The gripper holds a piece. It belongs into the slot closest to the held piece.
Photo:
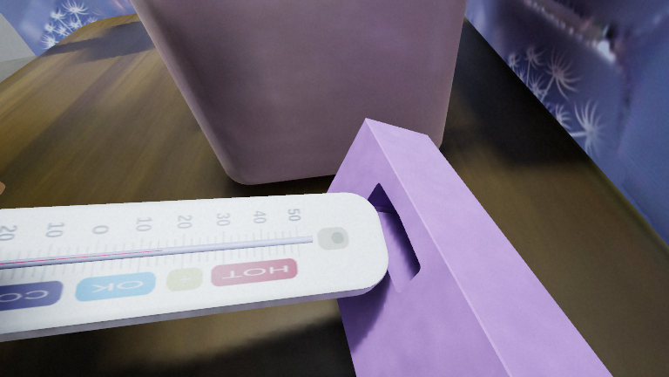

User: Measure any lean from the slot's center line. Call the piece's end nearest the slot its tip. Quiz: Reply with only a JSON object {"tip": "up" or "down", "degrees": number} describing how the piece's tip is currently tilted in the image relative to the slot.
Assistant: {"tip": "up", "degrees": 10}
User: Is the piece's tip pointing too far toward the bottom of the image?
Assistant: No
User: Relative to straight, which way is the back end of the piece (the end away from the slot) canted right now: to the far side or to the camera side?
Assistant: Far side
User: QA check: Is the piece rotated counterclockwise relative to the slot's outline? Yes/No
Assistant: No
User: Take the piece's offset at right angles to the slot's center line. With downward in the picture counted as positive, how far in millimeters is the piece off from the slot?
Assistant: +2.5 mm
